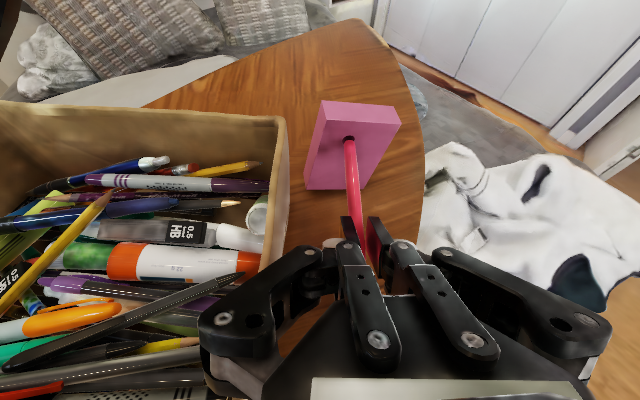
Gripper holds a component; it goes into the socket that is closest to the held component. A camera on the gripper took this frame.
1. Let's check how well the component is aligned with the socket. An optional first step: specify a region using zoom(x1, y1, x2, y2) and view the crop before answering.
zoom(300, 90, 400, 190)
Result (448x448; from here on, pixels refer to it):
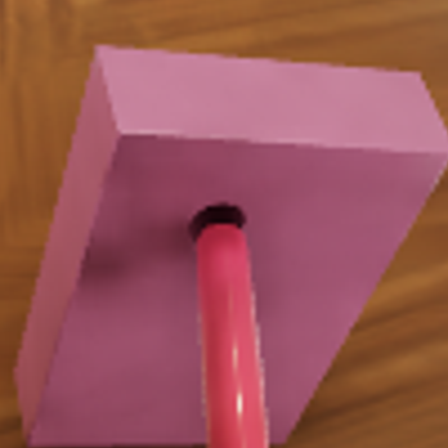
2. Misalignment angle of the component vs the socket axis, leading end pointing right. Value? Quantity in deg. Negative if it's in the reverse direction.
9
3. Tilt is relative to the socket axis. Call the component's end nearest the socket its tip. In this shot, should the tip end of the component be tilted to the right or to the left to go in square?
It should be tilted to the left.
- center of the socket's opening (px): (216, 224)
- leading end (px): (220, 234)
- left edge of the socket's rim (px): (189, 233)
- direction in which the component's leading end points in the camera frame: [0.00, -0.85, 0.52]
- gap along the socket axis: 2 mm
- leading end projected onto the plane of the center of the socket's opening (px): (217, 224)
